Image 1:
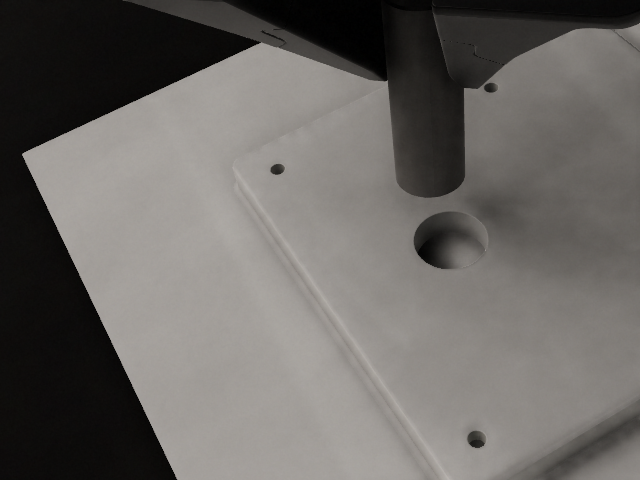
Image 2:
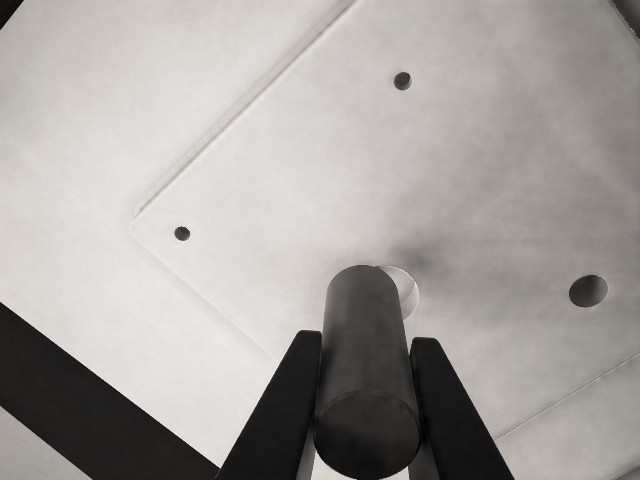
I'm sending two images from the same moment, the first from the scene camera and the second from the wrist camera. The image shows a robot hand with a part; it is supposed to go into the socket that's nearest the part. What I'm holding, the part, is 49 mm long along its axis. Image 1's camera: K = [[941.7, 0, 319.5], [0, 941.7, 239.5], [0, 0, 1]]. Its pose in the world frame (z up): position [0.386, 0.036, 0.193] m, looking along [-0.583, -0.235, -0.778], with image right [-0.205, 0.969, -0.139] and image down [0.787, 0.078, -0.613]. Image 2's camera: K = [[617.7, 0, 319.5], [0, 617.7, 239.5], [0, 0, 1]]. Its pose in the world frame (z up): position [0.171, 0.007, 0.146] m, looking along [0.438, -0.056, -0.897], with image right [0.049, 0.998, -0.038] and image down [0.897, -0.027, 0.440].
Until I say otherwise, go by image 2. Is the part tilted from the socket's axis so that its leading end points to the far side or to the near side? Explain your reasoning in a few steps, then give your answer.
If it were straight, the part would be seen about 31° from end-on
It's seen about 25° from end-on
Its back end leans 31 - 25 = 6° to the near side, so its leading end points to the far side
So: far side

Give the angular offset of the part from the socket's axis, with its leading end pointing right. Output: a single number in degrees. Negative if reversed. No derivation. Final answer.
0

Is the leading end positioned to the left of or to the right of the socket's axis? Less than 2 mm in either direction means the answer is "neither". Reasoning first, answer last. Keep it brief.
Leading end at [362, 297], socket at [383, 296]
Gap along the axis ≈ 13.2 mm
Pushed straight in, it lands at [360, 269]
Its miss has a component of 20.1 px left
Scale that way ≈ 4.14 px/mm
Offset = 20.1 / 4.14 = 4.9 mm
So: left

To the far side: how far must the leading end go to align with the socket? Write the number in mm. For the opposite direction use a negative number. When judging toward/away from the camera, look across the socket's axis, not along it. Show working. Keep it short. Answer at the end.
Image 2: leading end at [362, 297], socket at [383, 296]
Image 1: leading end at [430, 175], socket at [450, 239]
Let g be the gap along the axis, d the offset away from image 2's camera, and s the offset to the right in image 2
s ≈ -4.9 mm
In image 2 it looks -0.2 mm out along the axis: 0.52 g + 0.85 d + 0.03 s = -0.2
In image 1 it looks 14.9 mm out along the axis: 0.61 g - 0.78 d - 0.09 s = 14.9
Solving: g = 13.3 mm, d = -8.2 mm
So: 8.2

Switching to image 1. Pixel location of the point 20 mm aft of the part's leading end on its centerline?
[426, 106]

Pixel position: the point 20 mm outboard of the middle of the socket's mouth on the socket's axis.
[447, 183]

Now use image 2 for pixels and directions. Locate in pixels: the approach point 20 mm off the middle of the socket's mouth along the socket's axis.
[388, 345]

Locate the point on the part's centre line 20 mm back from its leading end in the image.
[363, 341]

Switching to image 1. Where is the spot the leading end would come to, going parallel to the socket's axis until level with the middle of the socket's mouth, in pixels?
[432, 211]

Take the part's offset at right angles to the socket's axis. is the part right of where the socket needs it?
no
